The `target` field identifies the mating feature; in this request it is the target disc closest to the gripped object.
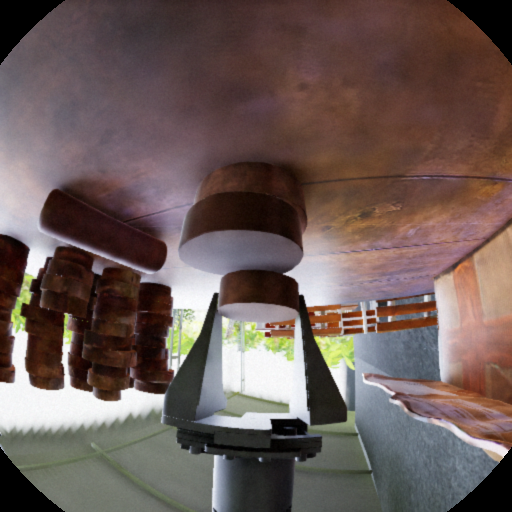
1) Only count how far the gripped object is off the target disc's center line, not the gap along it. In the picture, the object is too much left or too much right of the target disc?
Too much right
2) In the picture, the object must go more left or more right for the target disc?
More left
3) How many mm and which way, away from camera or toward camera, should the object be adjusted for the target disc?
34.3 mm toward the camera.
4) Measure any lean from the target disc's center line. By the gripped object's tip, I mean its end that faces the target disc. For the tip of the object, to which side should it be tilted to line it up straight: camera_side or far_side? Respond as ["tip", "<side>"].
["tip", "camera_side"]
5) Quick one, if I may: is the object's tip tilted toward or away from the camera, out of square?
Away
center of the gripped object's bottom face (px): (258, 286)
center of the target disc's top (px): (243, 260)
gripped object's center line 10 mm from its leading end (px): (258, 301)
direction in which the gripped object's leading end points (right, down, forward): [0.04, -0.89, 0.46]
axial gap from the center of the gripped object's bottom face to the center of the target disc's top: 5.3 mm
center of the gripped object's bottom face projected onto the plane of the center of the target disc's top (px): (258, 279)
